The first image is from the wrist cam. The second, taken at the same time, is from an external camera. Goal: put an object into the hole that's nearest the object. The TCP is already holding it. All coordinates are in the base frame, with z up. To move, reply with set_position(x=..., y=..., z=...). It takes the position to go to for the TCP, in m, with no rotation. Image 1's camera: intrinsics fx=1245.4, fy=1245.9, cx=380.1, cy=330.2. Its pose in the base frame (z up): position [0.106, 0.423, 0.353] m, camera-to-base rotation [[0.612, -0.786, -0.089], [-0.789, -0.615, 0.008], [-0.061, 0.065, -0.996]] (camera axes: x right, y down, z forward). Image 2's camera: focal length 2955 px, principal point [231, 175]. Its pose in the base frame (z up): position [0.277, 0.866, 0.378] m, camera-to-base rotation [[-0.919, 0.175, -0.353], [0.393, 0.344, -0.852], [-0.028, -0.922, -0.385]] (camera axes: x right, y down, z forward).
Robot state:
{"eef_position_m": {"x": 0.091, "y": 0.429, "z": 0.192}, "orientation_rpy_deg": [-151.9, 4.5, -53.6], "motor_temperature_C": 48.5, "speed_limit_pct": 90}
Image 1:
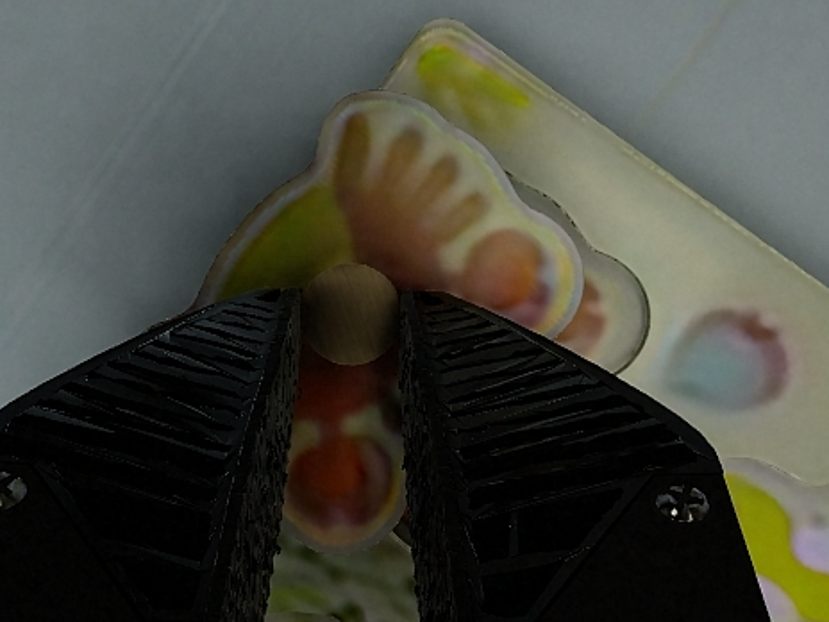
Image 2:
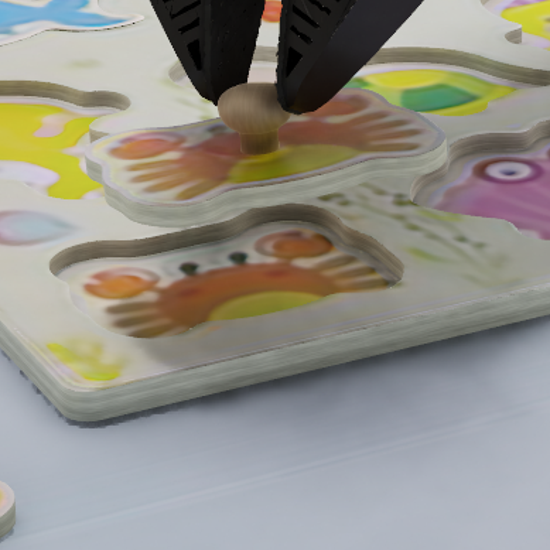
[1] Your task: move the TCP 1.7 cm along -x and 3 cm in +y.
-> set_position(x=0.074, y=0.459, z=0.192)
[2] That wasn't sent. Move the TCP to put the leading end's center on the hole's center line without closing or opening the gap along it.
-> set_position(x=0.093, y=0.414, z=0.192)
